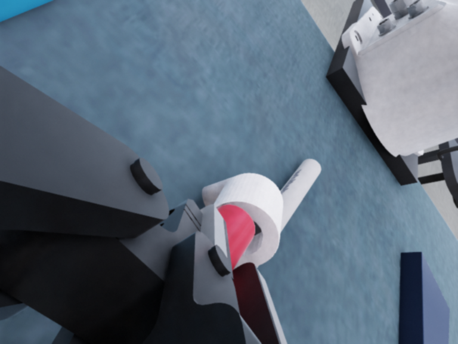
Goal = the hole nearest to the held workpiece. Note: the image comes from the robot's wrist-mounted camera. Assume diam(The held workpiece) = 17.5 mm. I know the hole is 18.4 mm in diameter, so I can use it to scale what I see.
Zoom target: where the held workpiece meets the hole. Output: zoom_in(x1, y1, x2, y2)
zoom_in(160, 130, 300, 270)
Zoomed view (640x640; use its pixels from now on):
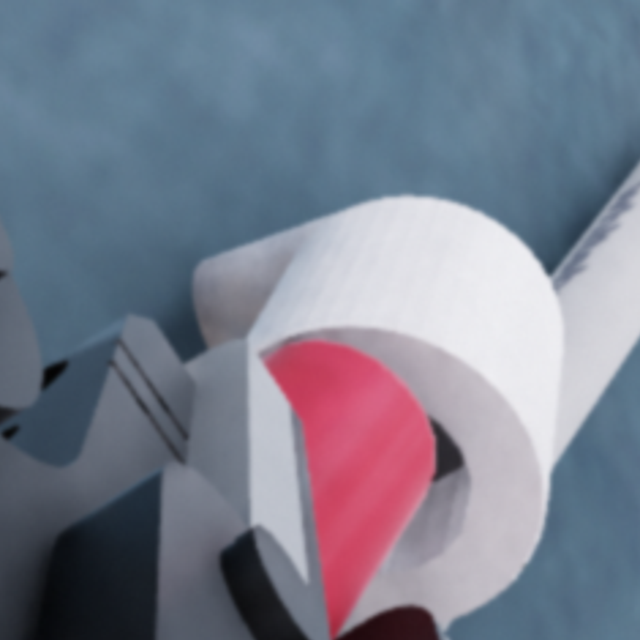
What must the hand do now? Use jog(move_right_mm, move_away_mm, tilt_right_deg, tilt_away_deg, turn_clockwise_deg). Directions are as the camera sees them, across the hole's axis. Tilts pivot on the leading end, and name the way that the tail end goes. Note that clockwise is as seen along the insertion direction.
jog(3.6, 6.7, 12, -9, 0)
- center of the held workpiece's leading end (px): [343, 425]
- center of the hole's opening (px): [367, 484]
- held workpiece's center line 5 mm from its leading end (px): [317, 458]
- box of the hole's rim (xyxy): [265, 390, 471, 573]
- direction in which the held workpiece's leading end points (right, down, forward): [0.44, -0.40, 0.80]
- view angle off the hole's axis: 34.6°
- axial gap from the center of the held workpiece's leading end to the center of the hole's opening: 3.0 mm
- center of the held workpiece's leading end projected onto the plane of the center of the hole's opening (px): [350, 407]
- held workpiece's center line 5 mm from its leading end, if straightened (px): [331, 456]
